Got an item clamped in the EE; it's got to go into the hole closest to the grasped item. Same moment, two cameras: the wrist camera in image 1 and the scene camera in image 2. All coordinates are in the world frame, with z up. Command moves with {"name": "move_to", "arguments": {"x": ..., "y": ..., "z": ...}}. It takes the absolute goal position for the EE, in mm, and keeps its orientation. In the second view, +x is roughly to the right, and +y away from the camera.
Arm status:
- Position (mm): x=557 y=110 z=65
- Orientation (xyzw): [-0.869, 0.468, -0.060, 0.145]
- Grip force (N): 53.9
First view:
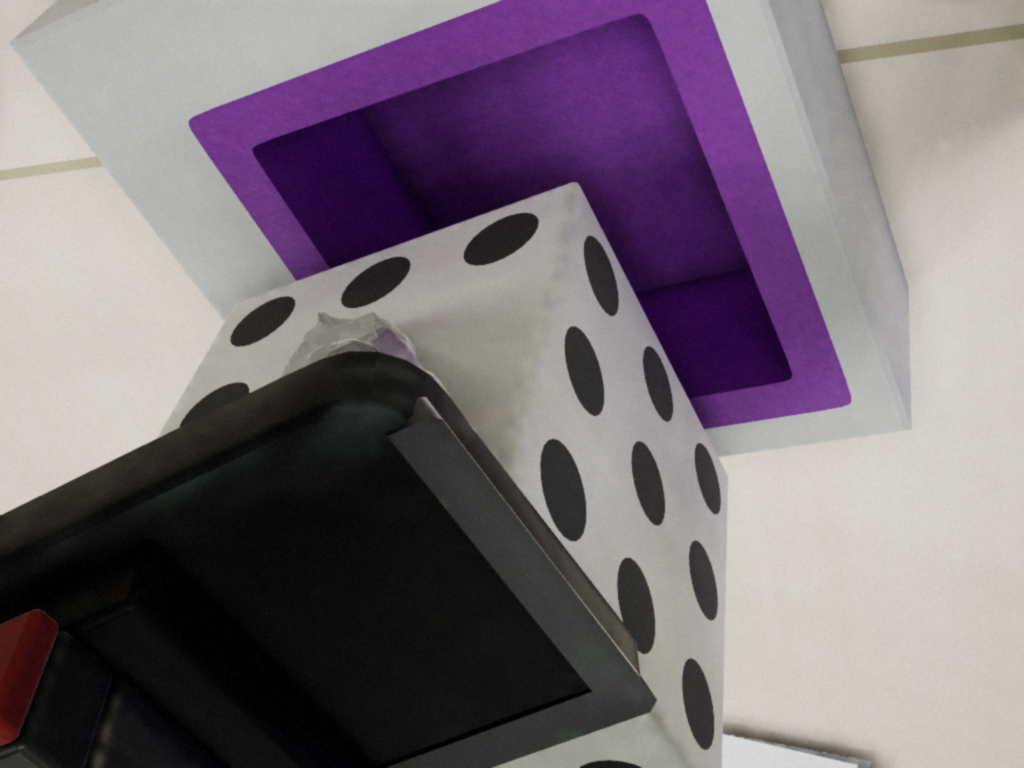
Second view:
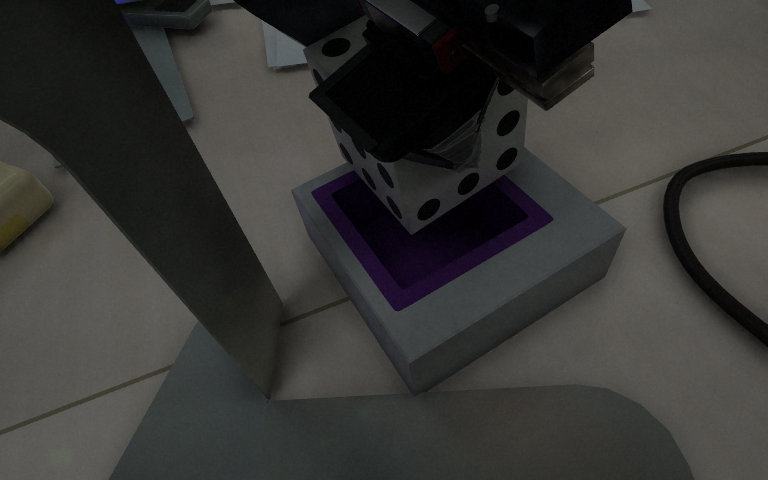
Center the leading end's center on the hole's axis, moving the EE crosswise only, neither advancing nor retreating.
{"name": "move_to", "arguments": {"x": 554, "y": 91, "z": 65}}
